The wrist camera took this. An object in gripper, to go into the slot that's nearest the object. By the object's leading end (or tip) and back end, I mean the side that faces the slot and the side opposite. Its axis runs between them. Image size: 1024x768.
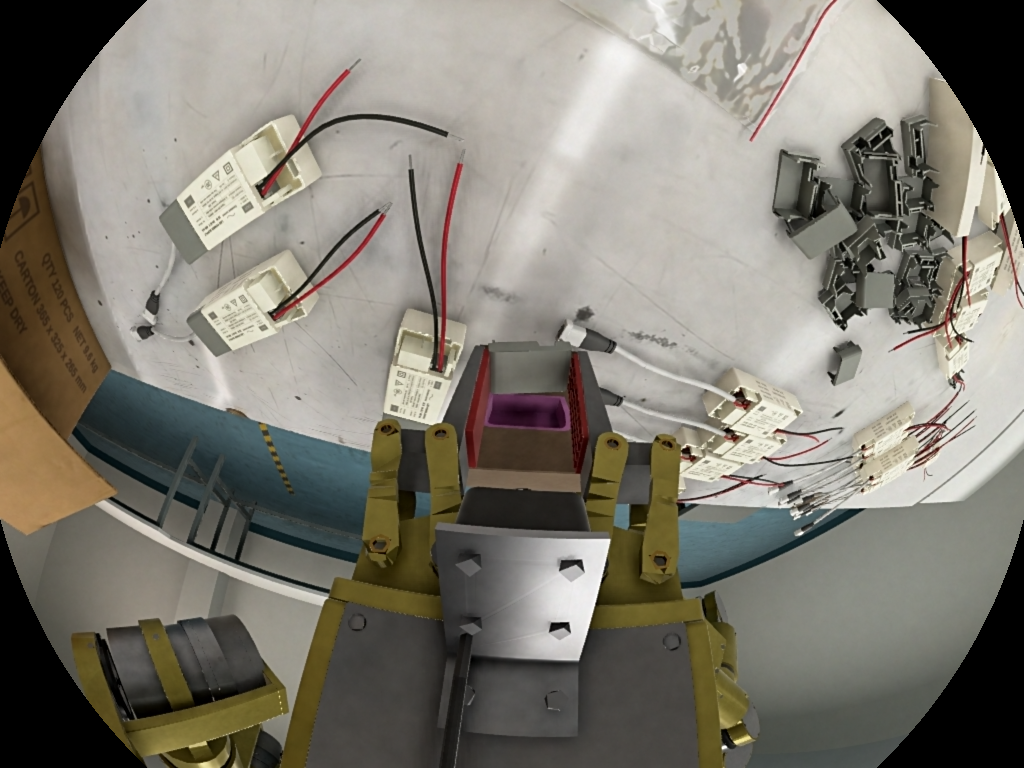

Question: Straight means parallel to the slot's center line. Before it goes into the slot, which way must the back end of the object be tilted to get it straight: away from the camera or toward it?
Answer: The back end must be tilted 11° toward the camera.
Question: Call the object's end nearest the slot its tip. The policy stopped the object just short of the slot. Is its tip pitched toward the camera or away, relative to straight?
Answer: Its tip is pitched toward the camera.
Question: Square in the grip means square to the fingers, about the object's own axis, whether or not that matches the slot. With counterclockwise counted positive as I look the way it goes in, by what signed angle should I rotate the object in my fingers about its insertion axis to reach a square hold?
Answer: -8°
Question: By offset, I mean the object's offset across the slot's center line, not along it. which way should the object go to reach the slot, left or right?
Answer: right
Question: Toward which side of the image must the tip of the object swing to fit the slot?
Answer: Left
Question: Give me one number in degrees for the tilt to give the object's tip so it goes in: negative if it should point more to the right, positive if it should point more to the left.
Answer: +5°
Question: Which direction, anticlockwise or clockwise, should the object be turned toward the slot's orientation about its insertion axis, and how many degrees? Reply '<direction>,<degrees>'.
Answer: clockwise,5
